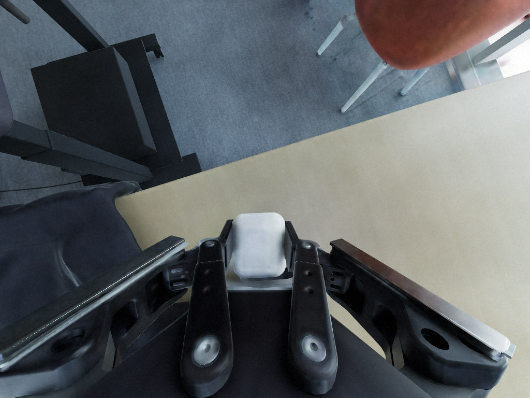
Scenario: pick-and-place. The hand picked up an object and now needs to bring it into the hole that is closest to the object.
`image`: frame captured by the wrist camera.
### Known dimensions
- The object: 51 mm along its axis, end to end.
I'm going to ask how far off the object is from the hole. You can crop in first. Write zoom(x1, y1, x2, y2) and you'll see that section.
zoom(200, 170, 340, 310)
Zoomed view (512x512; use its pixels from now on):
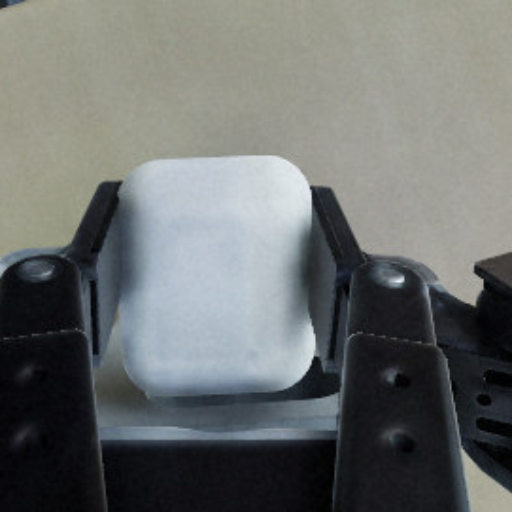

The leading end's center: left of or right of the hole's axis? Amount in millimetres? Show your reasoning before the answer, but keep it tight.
Leading end at (219, 385), hole at (248, 379)
Gap along the axis ≈ 1.1 mm
Pushed straight in, it lands at (219, 390)
Its miss has a component of 28.8 px left
Scale that way ≈ 4.4 px/mm
Offset = 28.8 / 4.4 = 6.5 mm
So: 6.5 mm left

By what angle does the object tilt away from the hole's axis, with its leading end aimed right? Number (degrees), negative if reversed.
-1

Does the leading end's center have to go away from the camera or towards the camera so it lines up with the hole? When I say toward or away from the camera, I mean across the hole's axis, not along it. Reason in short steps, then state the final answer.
Leading end at (219, 385), hole at (248, 379)
Gap along the axis ≈ 1.1 mm
Pushed straight in, it lands at (219, 390)
Its miss has a component of 9.5 px towards the camera
Scale that way ≈ 1.73 px/mm
Offset = 9.5 / 1.73 = 5.5 mm
So: away

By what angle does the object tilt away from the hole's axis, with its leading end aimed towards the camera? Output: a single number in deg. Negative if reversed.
-9

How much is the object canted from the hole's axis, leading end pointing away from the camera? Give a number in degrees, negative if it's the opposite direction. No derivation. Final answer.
9

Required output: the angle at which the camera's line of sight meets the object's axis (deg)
60

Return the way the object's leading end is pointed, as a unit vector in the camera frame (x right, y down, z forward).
[0.03, 1.00, 0.09]

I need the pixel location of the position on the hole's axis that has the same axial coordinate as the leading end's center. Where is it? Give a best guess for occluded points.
(247, 374)

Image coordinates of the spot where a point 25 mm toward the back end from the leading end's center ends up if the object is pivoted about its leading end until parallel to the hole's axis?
(213, 271)

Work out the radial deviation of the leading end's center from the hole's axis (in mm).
8.6

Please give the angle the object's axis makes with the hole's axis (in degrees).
9
